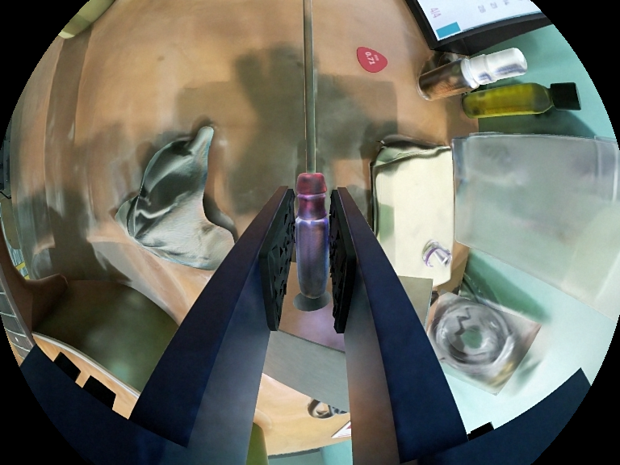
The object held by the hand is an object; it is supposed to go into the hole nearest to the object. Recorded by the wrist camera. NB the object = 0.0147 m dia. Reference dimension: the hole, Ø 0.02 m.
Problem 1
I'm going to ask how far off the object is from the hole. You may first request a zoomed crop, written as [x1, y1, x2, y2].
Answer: [200, 180, 380, 360]
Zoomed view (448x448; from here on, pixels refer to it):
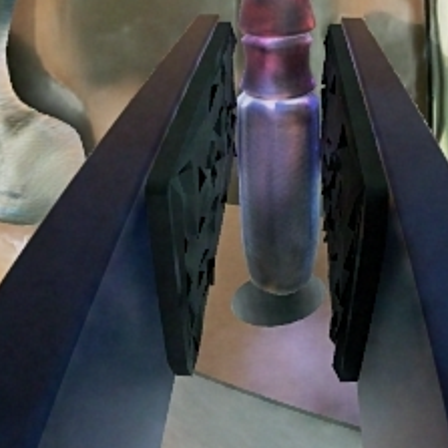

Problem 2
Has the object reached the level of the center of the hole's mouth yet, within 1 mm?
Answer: no
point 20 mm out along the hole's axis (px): (261, 212)
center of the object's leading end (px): (281, 279)
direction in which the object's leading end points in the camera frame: [0.02, 0.94, 0.35]

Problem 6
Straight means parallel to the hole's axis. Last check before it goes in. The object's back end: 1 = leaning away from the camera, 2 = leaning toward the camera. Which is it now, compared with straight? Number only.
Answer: 2

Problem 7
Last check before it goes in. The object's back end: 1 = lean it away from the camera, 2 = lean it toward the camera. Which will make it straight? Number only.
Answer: 1

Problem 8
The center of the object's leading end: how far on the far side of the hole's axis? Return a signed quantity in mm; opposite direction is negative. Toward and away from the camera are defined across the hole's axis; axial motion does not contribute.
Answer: -2.7

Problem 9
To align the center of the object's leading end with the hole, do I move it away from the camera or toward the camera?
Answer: away
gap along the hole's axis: 5.9 mm
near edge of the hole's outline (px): (283, 325)
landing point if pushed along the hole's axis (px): (285, 302)
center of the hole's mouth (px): (278, 296)
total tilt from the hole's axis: 9 deg
